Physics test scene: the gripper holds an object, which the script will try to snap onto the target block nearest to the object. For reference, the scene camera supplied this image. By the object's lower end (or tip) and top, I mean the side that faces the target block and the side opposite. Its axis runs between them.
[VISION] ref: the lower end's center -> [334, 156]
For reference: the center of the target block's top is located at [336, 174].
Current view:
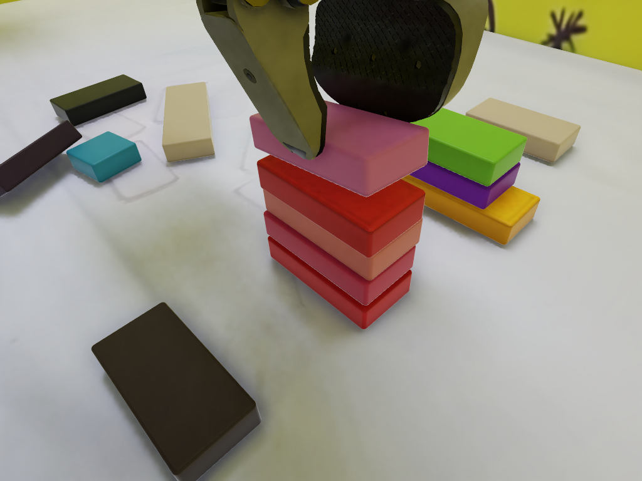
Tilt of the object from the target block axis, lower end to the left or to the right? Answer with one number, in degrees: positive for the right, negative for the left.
3

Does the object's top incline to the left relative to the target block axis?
Yes

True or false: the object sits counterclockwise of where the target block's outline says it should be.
False.

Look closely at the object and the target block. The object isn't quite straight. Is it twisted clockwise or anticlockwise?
clockwise

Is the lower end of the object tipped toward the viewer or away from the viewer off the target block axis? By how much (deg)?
Toward, 8°

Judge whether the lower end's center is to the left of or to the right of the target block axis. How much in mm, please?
Left, 0.5 mm

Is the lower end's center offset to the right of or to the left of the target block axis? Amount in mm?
Left, 0.5 mm
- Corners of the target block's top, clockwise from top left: [253, 160], [310, 132], [429, 190], [370, 232]
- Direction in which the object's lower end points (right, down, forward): [0.09, 0.81, 0.58]
